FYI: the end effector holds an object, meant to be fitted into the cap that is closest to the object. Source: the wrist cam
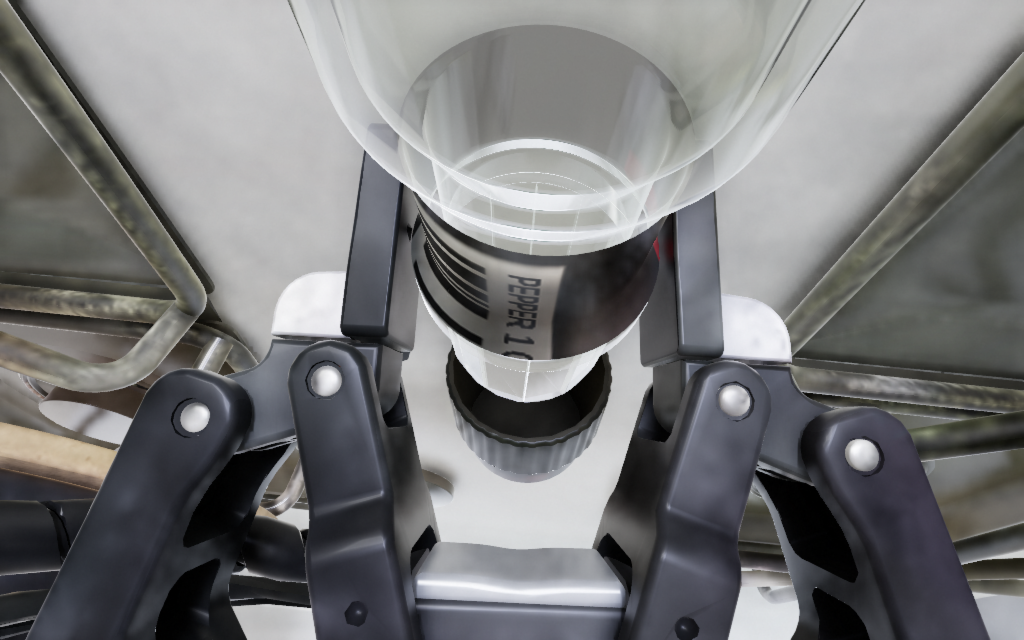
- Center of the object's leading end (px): [526, 331]
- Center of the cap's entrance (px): [528, 366]
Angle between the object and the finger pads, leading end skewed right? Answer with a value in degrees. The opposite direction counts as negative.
1.1
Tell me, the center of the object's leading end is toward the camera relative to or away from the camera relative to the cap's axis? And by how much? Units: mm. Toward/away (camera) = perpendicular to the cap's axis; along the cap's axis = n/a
Away, 5.7 mm
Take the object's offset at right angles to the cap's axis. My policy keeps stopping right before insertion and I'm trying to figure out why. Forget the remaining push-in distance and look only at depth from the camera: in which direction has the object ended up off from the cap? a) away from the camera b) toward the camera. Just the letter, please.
a
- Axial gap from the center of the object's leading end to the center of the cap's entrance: 7.4 mm
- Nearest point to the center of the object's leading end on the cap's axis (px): [529, 350]
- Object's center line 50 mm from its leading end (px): [538, 216]
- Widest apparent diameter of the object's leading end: 144 px
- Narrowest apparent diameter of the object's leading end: 132 px
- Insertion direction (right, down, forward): [0.00, 0.59, 0.81]
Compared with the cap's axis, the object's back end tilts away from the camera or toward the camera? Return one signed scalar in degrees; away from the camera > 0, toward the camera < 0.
-13.3
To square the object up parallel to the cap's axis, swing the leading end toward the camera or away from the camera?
Toward
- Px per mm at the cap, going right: 3.9
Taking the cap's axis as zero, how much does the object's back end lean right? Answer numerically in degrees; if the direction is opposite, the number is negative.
1.2
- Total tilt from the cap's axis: 13.3 degrees
